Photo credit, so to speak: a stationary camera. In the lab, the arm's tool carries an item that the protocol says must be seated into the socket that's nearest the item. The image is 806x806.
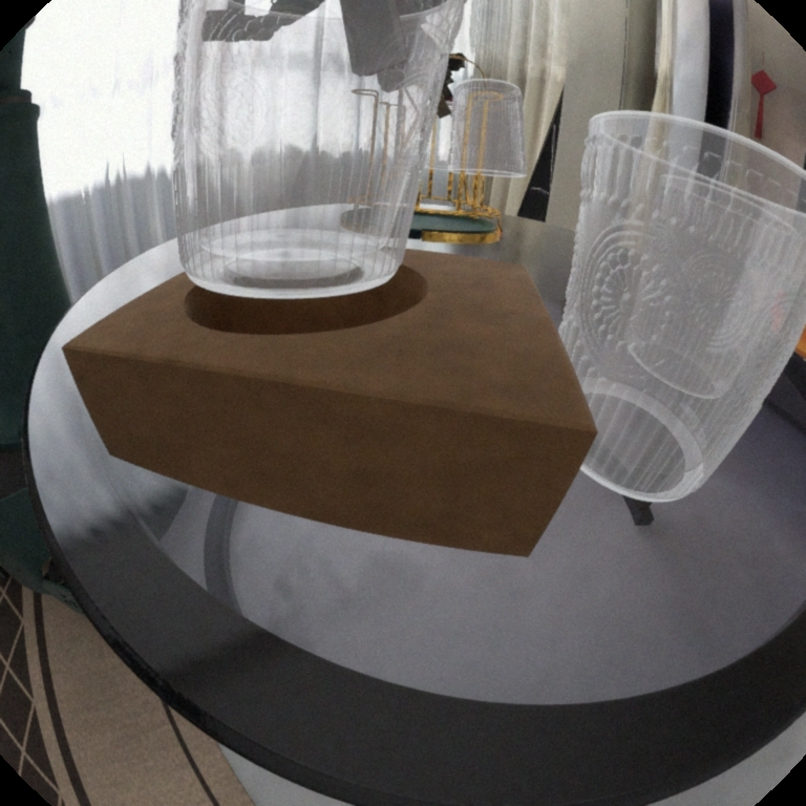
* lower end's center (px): [291, 268]
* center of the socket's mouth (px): [304, 280]
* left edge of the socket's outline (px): [186, 294]
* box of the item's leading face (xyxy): [189, 247, 392, 302]
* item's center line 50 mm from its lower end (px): [304, 107]
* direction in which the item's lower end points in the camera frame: [-0.14, 0.81, 0.57]
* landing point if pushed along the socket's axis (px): [291, 274]

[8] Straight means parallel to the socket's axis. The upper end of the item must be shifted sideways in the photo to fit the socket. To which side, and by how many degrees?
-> Left, 5°

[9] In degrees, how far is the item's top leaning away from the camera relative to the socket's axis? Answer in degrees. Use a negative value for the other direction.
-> 1

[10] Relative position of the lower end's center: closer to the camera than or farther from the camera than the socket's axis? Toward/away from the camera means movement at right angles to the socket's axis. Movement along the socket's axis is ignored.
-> farther

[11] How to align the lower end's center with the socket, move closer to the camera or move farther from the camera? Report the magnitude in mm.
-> closer, 8.0 mm
